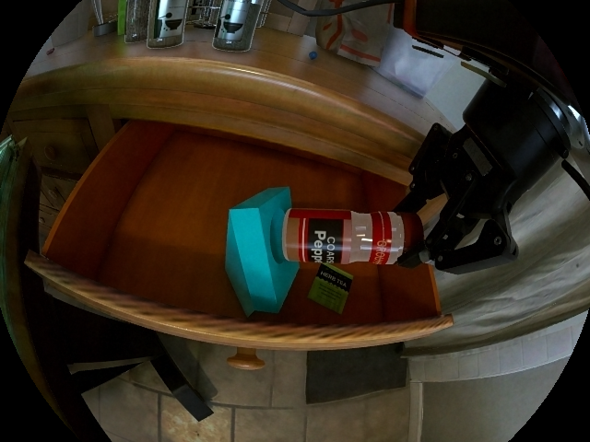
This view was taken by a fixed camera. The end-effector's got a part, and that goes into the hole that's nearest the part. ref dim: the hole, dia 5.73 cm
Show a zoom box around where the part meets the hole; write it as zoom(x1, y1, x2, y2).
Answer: zoom(200, 100, 440, 340)
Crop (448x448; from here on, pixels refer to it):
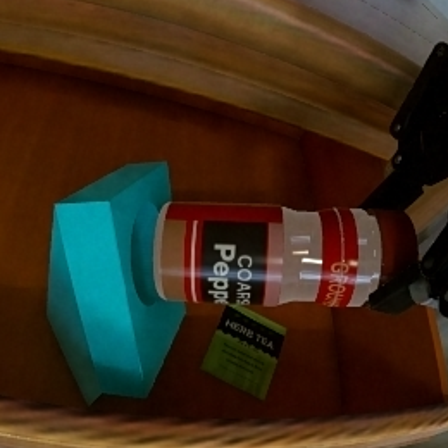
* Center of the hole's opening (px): (150, 254)
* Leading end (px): (163, 250)
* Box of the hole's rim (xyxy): [130, 202, 165, 306]
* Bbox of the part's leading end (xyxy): [151, 203, 172, 297]
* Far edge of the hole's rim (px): (165, 253)
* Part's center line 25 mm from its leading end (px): (209, 252)
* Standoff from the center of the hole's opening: 8.2 mm
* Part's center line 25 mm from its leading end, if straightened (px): (208, 250)
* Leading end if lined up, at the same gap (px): (164, 254)
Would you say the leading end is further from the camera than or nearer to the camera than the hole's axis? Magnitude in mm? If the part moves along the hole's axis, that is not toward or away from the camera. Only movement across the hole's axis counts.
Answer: Hard to tell from this view: somewhere between 6.0 mm nearer and 6.0 mm further. A closer look or another angle would help.
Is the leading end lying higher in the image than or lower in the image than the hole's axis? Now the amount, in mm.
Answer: 1.8 mm higher
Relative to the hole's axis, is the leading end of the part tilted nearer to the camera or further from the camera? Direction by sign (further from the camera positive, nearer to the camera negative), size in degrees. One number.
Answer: -6
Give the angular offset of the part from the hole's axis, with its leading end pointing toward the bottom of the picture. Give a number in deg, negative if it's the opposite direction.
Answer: -3
